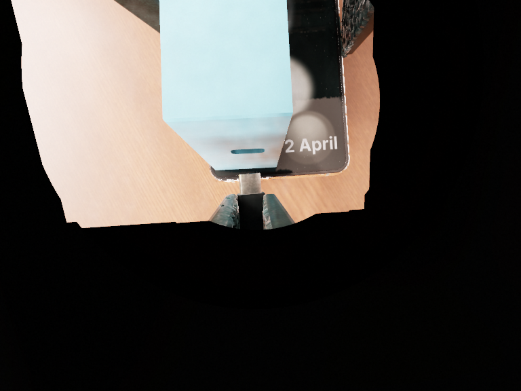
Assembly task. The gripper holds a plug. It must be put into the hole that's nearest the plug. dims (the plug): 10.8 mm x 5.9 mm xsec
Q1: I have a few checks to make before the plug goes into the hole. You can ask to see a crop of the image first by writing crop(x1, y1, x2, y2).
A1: crop(180, 120, 320, 260)
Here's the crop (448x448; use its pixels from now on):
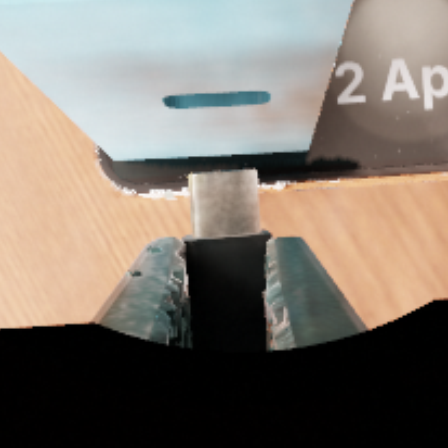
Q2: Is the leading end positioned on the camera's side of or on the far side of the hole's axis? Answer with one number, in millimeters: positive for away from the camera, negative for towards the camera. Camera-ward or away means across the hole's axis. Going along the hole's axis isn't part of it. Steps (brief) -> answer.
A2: Leading end at (222, 171), hole at (217, 100)
Gap along the axis ≈ 8.0 mm
Pushed straight in, it lands at (219, 103)
Its miss has a component of 3.7 px away from the camera
Scale that way ≈ 1.84 px/mm
Offset = 3.7 / 1.84 = 2.0 mm
So: 2.0
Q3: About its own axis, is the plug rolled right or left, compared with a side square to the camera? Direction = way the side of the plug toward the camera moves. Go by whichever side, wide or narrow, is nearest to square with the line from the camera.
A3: Right
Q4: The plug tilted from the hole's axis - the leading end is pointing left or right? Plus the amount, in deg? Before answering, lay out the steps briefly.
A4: Leading end at (222, 171)
20 mm back along its center line: (233, 337)
If it were straight, that would be at (230, 342)
The difference has a component of 2.9 px right
At about 8.45 px/mm, that's 2.9 / 8.45 = 0.3 mm
Its back end leans asin(0.3 / 20) = 1° that way, so its leading end points left
So: 1° left
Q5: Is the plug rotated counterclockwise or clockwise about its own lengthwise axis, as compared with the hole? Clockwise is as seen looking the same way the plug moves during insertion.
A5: Clockwise
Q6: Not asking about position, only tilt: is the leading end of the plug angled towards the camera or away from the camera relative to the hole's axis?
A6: Towards
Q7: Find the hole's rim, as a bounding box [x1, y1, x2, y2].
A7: [162, 90, 271, 108]
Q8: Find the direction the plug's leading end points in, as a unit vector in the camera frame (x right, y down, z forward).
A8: [-0.06, -0.99, -0.15]
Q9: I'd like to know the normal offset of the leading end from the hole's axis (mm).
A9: 2.0
